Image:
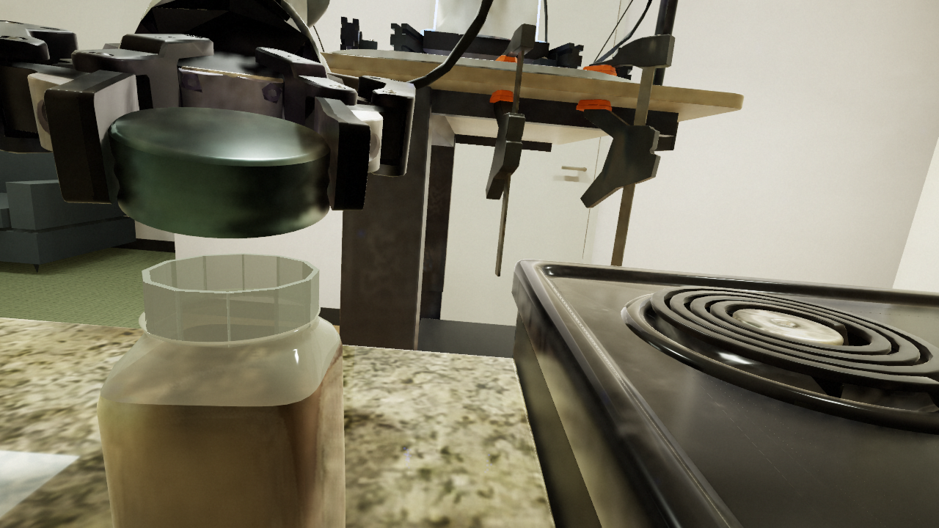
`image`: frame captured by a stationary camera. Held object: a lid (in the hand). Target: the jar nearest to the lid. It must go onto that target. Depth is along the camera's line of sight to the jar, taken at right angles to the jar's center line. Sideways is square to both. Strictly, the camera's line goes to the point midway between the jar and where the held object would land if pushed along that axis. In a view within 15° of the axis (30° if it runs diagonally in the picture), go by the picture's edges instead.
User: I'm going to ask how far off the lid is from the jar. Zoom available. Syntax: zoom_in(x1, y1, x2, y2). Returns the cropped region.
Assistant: zoom_in(30, 80, 410, 460)
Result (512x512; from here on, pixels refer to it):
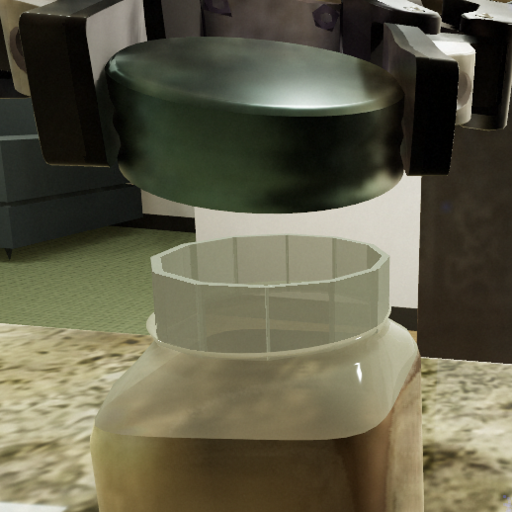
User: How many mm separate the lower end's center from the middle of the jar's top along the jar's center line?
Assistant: 17.8 mm
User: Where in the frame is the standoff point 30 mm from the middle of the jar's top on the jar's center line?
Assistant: [274, 89]
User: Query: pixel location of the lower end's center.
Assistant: [274, 159]
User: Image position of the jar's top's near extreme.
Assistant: [279, 287]
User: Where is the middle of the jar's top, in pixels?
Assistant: [278, 256]
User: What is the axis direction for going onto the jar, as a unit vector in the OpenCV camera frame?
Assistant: [-0.09, 0.97, 0.22]
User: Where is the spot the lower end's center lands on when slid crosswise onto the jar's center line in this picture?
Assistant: [276, 159]
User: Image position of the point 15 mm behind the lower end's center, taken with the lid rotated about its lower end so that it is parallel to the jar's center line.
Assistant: [272, 72]
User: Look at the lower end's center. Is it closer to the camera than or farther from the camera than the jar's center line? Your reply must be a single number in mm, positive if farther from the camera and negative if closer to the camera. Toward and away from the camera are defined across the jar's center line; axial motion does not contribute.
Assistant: -0.2
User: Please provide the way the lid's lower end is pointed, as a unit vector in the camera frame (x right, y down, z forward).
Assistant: [-0.19, 0.88, 0.44]
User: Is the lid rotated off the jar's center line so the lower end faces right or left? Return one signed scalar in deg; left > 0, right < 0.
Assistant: -1
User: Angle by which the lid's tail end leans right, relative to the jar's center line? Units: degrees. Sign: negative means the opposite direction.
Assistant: -1
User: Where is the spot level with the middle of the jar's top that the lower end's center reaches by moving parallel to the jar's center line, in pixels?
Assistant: [277, 256]
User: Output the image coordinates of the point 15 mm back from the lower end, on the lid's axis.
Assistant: [271, 75]
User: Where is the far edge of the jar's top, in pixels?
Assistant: [277, 233]
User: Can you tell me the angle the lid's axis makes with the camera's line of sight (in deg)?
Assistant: 69°
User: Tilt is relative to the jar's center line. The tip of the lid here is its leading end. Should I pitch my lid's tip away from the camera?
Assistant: No.
